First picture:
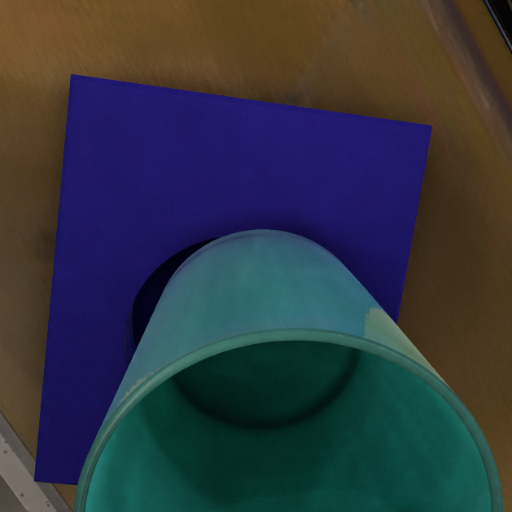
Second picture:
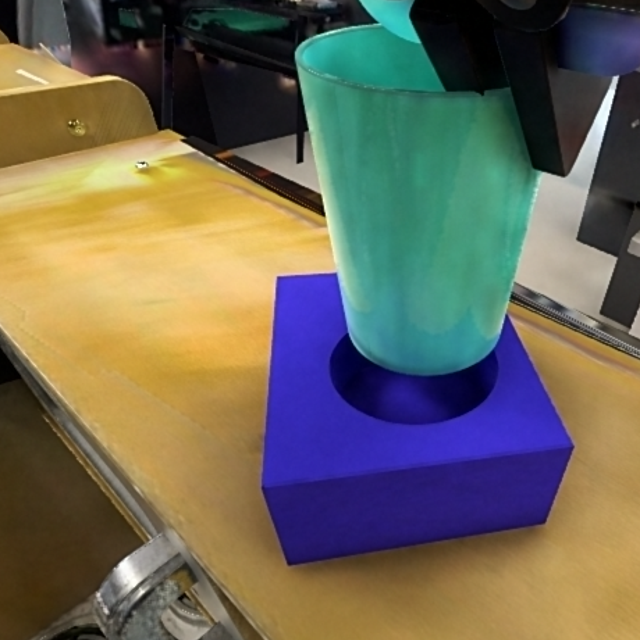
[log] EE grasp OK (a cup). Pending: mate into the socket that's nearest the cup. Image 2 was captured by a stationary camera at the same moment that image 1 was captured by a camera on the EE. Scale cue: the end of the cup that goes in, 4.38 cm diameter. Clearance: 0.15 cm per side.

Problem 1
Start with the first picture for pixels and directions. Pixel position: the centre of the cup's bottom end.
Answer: (261, 331)
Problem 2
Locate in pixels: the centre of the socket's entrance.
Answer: (237, 345)
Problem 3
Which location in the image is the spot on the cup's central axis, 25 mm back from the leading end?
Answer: (268, 380)
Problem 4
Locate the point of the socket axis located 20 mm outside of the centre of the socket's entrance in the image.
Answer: (242, 380)
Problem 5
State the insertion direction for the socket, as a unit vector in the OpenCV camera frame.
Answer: [-0.07, -0.19, 0.98]
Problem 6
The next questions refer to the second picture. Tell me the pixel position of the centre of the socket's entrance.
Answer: (414, 361)
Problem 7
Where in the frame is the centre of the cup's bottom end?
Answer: (424, 324)
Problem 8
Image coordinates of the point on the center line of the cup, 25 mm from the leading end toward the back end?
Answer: (426, 244)
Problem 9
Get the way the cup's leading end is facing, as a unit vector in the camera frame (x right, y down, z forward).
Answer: [-0.03, 0.71, 0.71]
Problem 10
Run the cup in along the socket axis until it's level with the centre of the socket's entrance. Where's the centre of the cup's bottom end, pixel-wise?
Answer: (424, 346)
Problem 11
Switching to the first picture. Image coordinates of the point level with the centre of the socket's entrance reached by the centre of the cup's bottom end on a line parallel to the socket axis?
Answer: (258, 320)
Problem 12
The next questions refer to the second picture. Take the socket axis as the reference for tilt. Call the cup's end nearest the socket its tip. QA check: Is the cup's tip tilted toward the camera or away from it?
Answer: The tip is tilted 2° away from the camera.
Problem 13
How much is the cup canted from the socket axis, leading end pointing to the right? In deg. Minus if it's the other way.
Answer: +1
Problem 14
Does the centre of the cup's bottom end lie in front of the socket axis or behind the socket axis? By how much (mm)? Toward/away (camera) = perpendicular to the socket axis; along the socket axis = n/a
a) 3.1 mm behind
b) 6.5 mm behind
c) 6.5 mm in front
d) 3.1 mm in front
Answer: b
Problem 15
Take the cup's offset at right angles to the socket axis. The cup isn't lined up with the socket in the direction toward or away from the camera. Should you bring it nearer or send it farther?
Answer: Nearer
